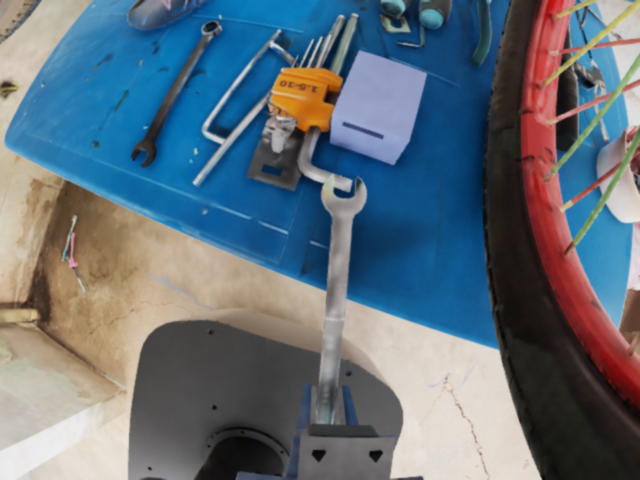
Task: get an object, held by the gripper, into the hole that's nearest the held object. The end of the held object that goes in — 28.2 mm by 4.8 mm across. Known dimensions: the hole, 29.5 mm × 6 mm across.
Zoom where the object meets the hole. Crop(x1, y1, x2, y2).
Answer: crop(160, 100, 410, 350)
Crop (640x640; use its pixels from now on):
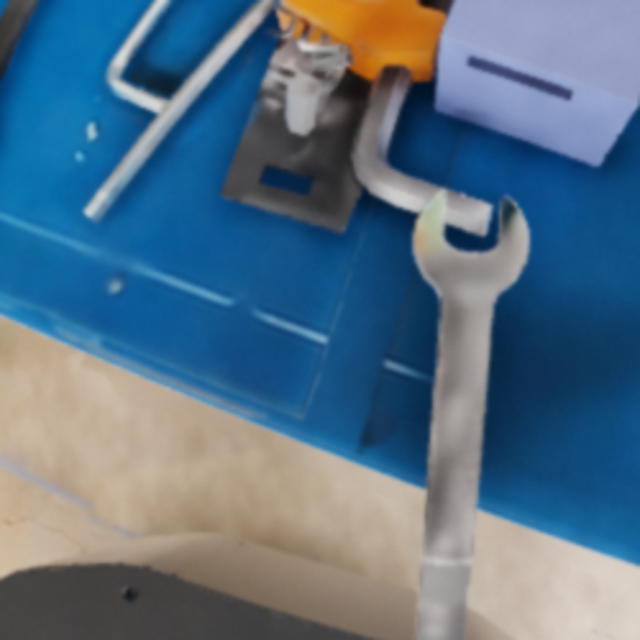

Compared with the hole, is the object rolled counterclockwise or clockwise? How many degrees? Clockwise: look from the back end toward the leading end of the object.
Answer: 2° clockwise

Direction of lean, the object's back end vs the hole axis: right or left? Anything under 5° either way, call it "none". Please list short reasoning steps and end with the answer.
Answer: Leading end at (474,193)
50 mm back along its center line: (459,398)
If it were straight, that would be at (405,386)
The difference has a component of 55.5 px right
At about 4.28 px/mm, that's 55.5 / 4.28 = 13.0 mm
Its back end leans asin(13.0 / 50) = 15° that way, so its leading end points left
Answer: Right

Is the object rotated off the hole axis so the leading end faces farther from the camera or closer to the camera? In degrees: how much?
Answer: 3° closer

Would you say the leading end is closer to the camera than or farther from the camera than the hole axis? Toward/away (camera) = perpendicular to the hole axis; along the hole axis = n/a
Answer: Closer

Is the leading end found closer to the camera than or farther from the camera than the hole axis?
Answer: Closer
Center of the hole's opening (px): (518,77)
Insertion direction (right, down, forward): [0.34, -0.93, 0.13]
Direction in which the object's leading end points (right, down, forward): [0.08, -0.99, 0.08]

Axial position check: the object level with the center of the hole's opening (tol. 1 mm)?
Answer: No
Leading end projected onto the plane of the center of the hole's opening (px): (517,72)
